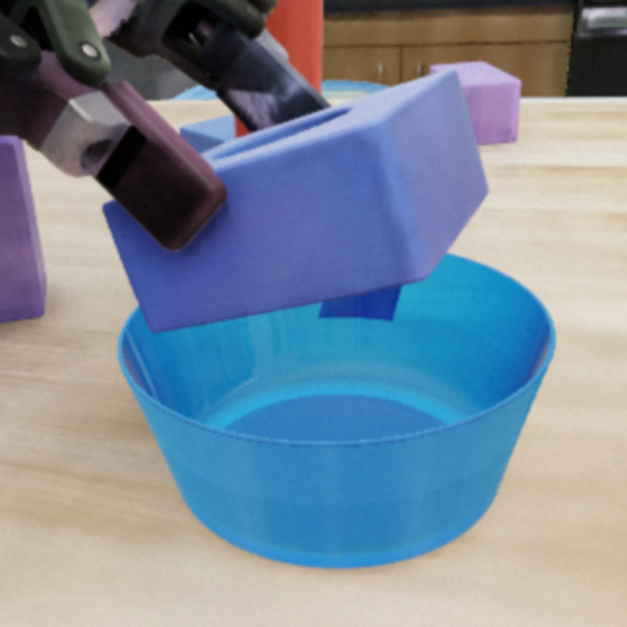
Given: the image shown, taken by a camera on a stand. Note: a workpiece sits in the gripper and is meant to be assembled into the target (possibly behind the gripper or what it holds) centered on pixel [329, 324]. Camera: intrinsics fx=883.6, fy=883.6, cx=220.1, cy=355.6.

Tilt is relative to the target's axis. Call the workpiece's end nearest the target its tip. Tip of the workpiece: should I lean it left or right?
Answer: Left.
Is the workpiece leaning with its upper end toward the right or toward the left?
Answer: Its upper end is leaning toward the left.
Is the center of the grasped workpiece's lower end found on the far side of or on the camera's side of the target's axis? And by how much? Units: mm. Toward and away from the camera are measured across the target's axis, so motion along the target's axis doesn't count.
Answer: 5.5 mm to the far side
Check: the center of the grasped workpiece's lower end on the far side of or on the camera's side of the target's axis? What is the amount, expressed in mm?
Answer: 5.5 mm to the far side
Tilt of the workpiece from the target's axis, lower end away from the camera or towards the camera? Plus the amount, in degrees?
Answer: 9 degrees towards
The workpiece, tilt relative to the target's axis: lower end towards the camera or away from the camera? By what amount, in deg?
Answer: 9 degrees towards
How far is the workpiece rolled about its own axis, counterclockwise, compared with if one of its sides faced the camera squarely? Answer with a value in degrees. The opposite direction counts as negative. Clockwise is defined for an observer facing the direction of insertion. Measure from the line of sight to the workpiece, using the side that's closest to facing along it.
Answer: -24
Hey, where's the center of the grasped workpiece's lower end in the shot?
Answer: (328, 263)
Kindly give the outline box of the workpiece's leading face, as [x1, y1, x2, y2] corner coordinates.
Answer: [148, 191, 492, 341]
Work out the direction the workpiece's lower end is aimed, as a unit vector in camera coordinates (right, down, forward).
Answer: [0.34, 0.90, 0.28]
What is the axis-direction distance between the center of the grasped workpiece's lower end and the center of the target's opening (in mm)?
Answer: 16.3
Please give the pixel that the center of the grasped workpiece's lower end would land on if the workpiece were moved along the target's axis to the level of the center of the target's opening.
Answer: (329, 316)
